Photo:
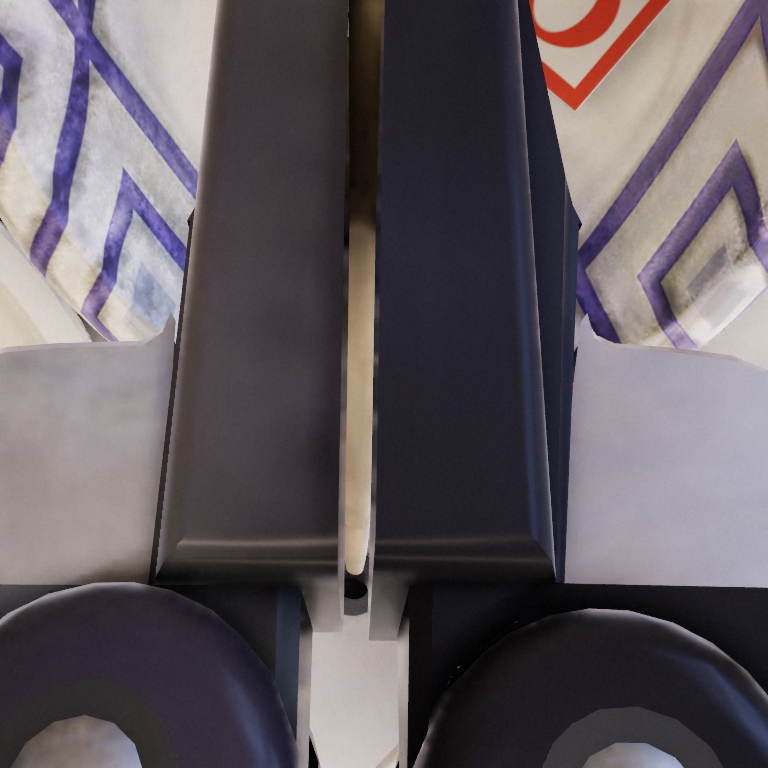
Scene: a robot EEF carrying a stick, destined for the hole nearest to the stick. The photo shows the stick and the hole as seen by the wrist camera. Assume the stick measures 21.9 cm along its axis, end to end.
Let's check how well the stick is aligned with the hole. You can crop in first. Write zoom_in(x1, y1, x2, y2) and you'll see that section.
zoom_in(300, 520, 400, 620)
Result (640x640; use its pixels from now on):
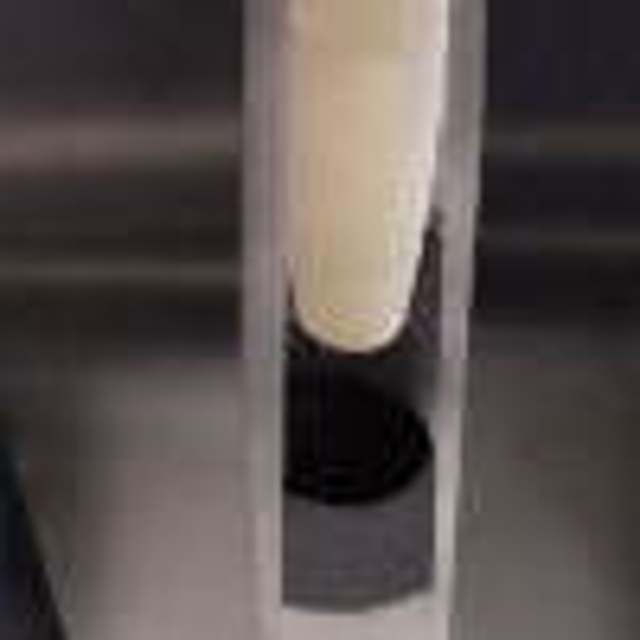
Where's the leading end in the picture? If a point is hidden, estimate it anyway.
[350, 308]
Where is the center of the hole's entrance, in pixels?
[338, 404]
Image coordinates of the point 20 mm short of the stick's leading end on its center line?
[354, 204]
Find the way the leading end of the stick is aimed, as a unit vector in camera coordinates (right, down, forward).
[-0.04, 0.37, 0.93]
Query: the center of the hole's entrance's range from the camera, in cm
21.2 cm
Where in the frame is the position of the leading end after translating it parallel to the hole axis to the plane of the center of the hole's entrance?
[349, 341]
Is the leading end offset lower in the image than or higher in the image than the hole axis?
Higher
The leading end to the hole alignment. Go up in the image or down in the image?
Down
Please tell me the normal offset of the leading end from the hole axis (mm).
2.4
